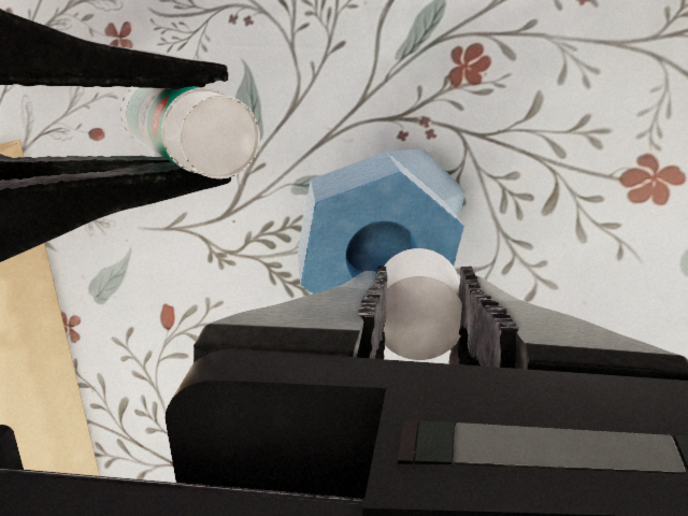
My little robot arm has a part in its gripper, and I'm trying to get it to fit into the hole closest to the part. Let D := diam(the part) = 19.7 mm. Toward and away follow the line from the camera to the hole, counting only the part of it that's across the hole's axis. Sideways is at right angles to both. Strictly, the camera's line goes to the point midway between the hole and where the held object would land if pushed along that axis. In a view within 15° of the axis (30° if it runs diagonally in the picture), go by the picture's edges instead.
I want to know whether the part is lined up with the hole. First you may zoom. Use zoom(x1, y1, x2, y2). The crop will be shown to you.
zoom(300, 150, 520, 370)
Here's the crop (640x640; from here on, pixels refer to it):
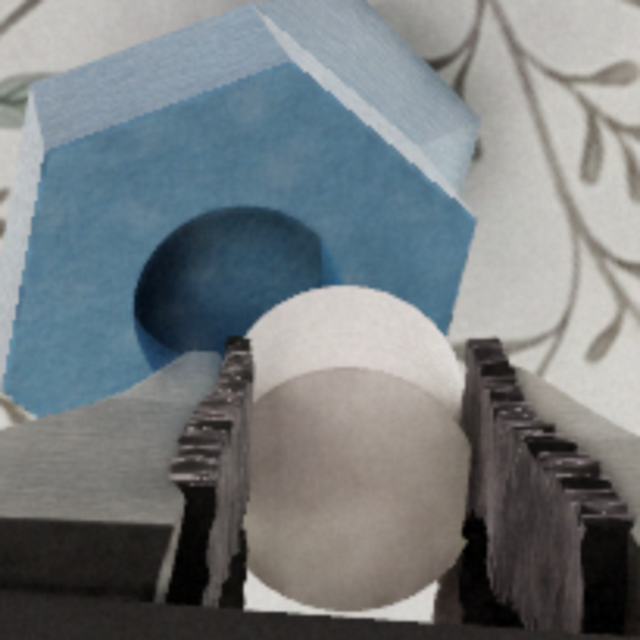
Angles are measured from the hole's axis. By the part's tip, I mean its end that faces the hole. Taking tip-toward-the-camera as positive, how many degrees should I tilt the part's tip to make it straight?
7.3 degrees
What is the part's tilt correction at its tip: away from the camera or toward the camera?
The tip needs 7.3° toward the camera.
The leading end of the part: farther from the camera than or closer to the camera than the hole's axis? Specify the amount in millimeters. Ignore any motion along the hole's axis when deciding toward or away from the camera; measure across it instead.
0.0 mm
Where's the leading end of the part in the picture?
[343, 399]
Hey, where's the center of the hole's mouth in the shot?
[239, 308]
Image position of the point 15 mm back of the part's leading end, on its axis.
[345, 465]
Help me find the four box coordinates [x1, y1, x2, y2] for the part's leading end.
[225, 285, 463, 509]
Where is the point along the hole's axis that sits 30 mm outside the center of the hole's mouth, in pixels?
[291, 433]
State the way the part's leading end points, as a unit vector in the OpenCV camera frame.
[0.09, -0.30, 0.95]
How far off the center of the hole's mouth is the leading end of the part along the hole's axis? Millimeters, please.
28.3 mm
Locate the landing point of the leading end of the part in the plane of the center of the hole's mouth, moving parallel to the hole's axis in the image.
[287, 285]
